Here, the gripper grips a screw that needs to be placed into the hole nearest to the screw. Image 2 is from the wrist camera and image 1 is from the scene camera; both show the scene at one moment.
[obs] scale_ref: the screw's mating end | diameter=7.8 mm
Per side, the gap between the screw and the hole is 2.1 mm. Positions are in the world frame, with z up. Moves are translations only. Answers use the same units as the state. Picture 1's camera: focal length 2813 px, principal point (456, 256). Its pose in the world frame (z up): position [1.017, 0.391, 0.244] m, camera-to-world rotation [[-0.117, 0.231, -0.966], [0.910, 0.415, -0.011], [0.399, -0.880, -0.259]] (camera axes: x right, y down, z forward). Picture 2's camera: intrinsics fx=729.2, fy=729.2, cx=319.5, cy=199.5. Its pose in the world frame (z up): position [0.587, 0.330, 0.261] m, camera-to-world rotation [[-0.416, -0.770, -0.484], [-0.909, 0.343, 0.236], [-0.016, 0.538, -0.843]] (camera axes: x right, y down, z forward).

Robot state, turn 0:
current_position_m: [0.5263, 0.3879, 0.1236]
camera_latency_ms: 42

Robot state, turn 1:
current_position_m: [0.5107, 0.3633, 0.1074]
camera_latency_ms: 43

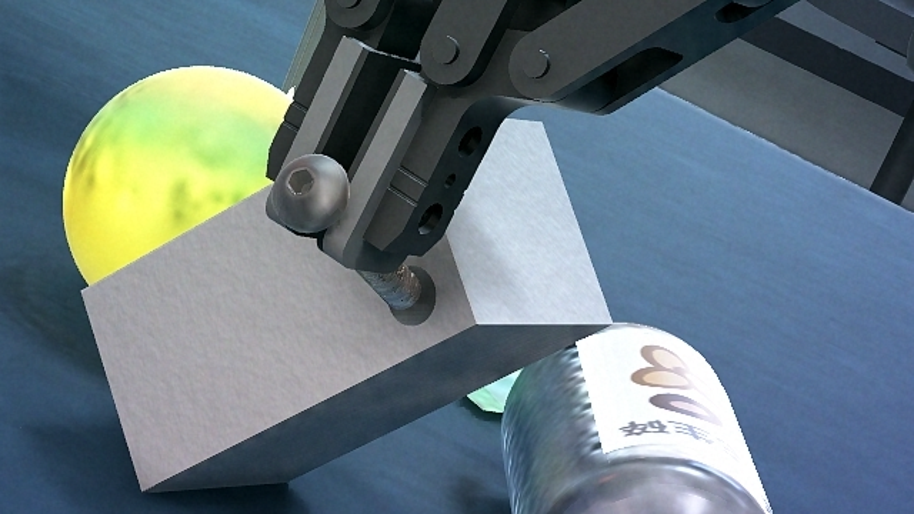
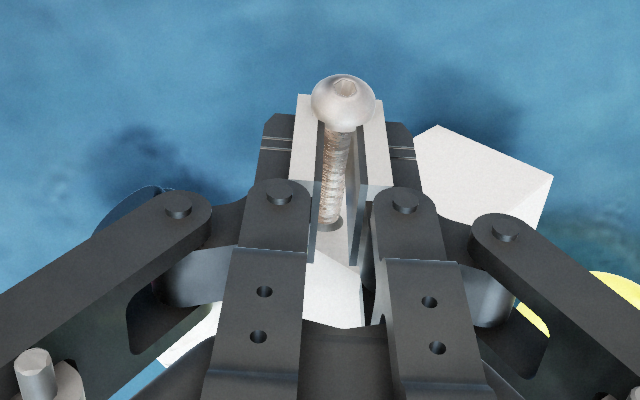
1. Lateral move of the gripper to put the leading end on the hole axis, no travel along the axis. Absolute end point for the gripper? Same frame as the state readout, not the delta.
[0.5110, 0.3639, 0.1071]
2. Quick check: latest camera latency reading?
43 ms
